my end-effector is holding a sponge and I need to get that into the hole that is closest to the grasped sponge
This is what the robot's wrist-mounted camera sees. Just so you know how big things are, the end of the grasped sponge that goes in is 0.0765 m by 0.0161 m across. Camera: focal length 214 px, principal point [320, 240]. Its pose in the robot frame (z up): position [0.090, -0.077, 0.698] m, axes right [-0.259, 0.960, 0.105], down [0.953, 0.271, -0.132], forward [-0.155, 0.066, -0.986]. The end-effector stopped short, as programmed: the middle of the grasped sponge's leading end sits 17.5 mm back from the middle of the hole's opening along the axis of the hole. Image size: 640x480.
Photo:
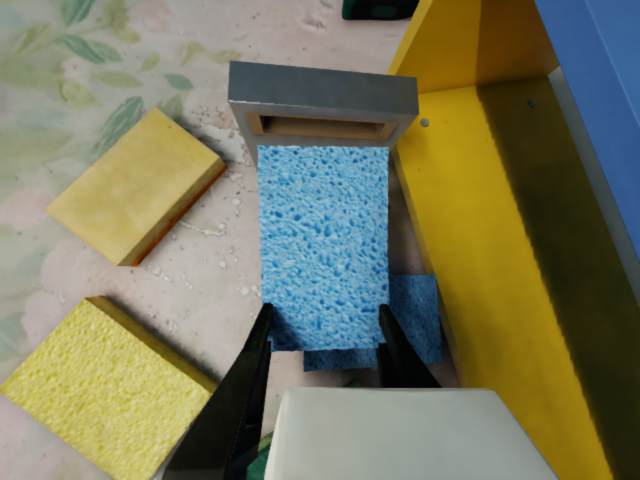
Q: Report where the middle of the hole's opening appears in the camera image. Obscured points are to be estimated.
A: [322, 128]

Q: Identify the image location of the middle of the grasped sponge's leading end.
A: [322, 150]

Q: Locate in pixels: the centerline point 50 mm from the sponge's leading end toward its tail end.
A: [324, 231]

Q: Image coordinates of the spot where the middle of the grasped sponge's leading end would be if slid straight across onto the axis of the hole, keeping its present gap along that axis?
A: [323, 153]

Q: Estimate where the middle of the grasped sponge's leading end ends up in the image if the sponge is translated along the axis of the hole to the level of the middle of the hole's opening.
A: [322, 124]

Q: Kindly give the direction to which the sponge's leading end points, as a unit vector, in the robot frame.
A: [-0.95, -0.29, 0.15]

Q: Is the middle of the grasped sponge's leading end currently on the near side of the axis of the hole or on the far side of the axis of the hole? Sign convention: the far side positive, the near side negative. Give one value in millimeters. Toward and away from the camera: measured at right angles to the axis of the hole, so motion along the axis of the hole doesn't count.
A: -3.9

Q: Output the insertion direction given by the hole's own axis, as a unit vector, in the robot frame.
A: [-0.96, -0.27, 0.00]

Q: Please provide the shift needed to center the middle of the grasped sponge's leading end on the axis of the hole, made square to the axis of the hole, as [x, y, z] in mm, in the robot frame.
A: [-0.2, 0.6, -3.9]

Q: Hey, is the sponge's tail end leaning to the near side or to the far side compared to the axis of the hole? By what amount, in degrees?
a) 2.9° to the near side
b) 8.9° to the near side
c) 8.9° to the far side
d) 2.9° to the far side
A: c

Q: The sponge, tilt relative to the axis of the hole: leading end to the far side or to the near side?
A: near side

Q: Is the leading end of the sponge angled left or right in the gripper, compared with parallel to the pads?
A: left

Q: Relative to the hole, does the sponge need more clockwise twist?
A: Yes.

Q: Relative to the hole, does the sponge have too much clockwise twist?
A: No.

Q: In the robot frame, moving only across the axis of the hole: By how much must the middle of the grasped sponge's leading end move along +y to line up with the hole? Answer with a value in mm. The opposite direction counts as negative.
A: 0.6

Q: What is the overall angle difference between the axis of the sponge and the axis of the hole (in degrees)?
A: 8.9°
